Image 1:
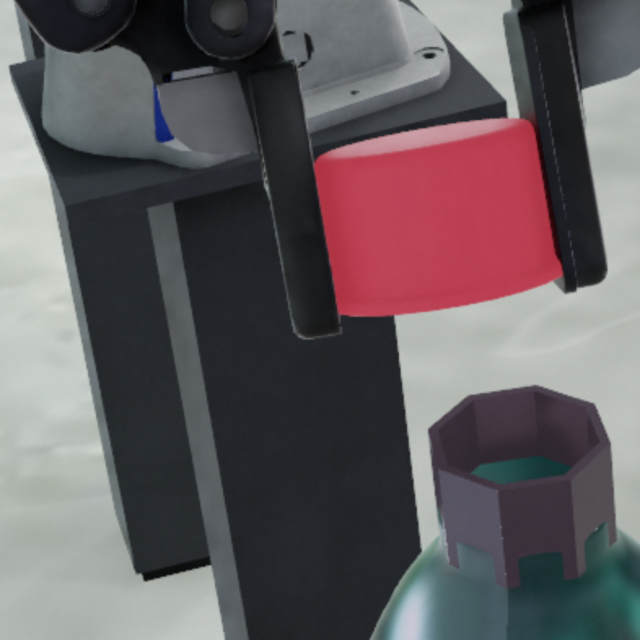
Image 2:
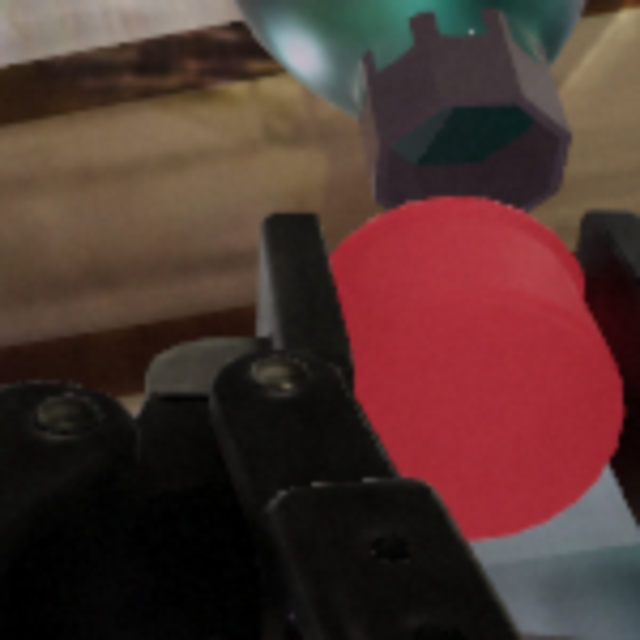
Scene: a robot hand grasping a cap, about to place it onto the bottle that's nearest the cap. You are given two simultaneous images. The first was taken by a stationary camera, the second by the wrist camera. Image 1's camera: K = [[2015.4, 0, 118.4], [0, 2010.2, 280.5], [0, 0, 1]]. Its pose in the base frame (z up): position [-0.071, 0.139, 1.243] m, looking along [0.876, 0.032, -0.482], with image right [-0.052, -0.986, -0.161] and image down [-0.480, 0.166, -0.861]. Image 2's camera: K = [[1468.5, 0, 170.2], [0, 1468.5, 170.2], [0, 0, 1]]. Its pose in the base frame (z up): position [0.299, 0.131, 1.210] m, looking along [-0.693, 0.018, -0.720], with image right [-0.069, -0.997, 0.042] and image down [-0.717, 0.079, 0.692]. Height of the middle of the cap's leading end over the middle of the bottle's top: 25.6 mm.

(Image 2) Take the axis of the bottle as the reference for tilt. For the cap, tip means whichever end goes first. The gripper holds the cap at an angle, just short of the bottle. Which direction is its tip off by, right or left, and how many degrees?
Left, 4 degrees

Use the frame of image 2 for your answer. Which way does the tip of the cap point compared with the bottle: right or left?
Left

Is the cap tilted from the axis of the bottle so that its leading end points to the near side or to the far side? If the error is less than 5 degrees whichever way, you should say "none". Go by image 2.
Far side

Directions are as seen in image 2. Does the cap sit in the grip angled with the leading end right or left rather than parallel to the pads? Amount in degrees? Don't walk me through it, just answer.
0 degrees
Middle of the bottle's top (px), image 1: (516, 435)
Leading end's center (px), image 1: (447, 288)
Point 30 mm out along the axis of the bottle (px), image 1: (501, 252)
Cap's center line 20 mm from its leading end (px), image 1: (422, 144)
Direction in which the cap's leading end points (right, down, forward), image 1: [0.19, 0.97, 0.13]
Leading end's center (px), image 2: (445, 325)
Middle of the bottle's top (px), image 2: (470, 169)
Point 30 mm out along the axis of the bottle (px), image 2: (520, 353)
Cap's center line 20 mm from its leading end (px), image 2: (477, 421)
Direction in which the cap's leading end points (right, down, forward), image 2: [0.01, -0.39, 0.92]
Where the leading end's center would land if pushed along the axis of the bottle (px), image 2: (409, 171)
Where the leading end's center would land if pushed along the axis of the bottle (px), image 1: (462, 442)
